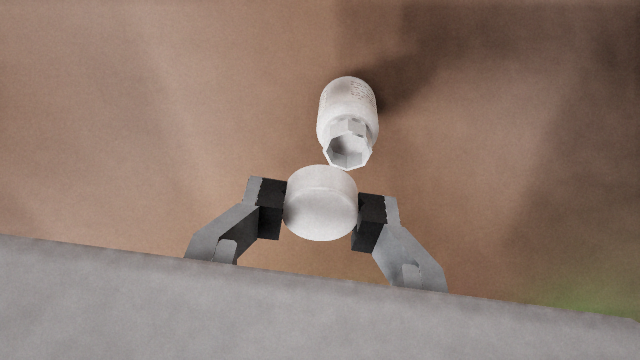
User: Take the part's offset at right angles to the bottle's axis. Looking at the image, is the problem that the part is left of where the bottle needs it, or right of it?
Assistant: It's left of it.
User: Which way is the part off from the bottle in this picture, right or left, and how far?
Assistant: Left, 11 mm
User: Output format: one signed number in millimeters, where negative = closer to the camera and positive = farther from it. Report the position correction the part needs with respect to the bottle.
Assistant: 4
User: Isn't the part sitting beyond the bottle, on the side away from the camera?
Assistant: No
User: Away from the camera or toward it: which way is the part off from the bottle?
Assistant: toward
